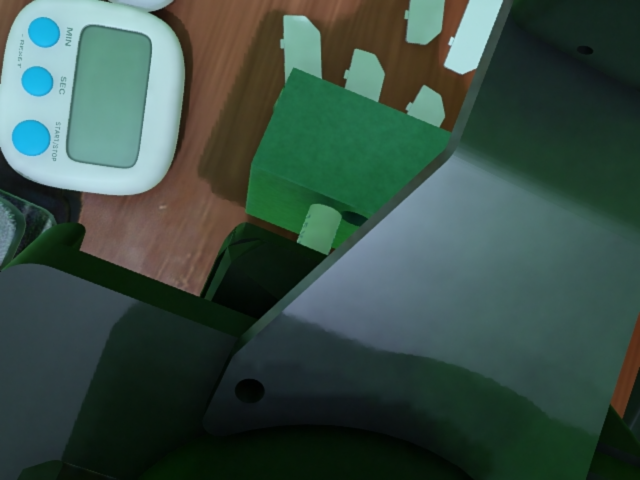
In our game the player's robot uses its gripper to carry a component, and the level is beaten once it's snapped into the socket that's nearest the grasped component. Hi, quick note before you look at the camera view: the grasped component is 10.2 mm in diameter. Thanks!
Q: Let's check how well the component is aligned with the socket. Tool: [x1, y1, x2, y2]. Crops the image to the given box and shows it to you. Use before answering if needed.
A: [270, 150, 400, 280]
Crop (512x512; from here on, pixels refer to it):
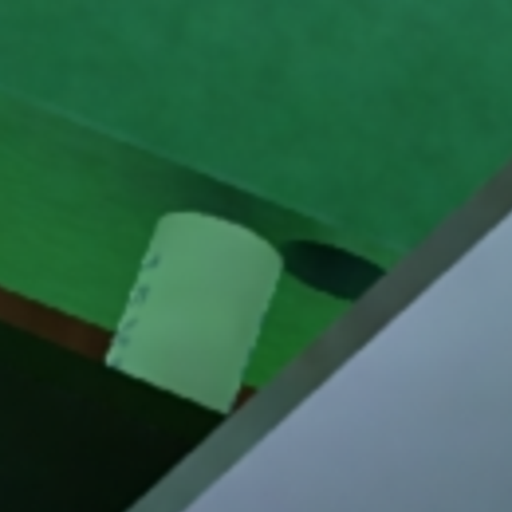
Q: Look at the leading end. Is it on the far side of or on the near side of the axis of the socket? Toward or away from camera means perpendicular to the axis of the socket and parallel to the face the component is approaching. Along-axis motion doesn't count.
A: Near side
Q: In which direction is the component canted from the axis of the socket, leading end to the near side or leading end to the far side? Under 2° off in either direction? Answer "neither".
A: neither
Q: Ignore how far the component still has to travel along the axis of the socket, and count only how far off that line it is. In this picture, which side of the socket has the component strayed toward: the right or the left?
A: It has strayed toward the left.
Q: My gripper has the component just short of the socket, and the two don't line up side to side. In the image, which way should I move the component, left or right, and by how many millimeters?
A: Right, 9.5 mm
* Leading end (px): x=222, y=238
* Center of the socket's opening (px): x=337, y=273
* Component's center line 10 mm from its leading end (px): x=180, y=352
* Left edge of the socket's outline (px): x=273, y=249
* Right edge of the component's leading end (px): x=284, y=260
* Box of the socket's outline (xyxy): [273, 240, 402, 304]
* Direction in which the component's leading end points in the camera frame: [0.33, -0.89, 0.31]
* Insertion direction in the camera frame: [0.34, -0.89, 0.30]
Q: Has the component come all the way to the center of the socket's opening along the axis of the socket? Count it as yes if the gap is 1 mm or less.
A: No
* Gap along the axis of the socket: 2.7 mm
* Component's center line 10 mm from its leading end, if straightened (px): x=178, y=352
